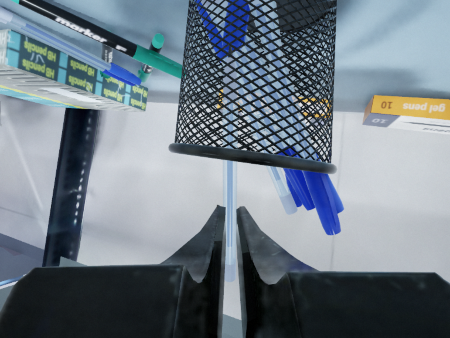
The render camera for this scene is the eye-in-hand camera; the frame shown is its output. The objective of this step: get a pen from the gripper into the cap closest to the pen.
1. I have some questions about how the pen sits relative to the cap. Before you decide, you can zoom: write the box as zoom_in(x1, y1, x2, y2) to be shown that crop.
zoom_in(180, 0, 280, 100)
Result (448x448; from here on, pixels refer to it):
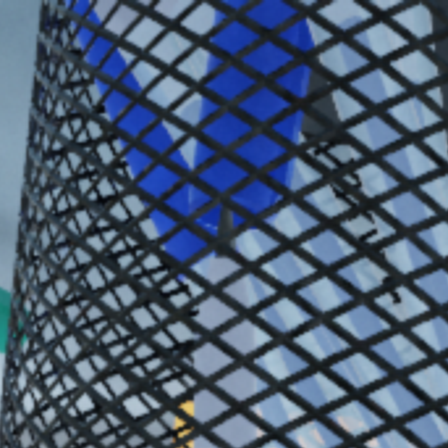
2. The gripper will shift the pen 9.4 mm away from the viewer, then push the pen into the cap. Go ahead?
Not yet. Swing the pen's rear end 8 deg to the left and 14 deg toward the viewer, pivoting on its leading end. Then make that move, and push it straight in.
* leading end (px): (226, 195)
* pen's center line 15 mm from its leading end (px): (225, 351)
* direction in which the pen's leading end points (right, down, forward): [0.00, -0.96, -0.29]
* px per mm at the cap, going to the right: 9.1
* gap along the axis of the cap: 1.7 mm
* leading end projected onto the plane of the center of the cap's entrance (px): (228, 178)
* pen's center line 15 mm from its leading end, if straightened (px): (206, 343)
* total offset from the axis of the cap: 9.4 mm
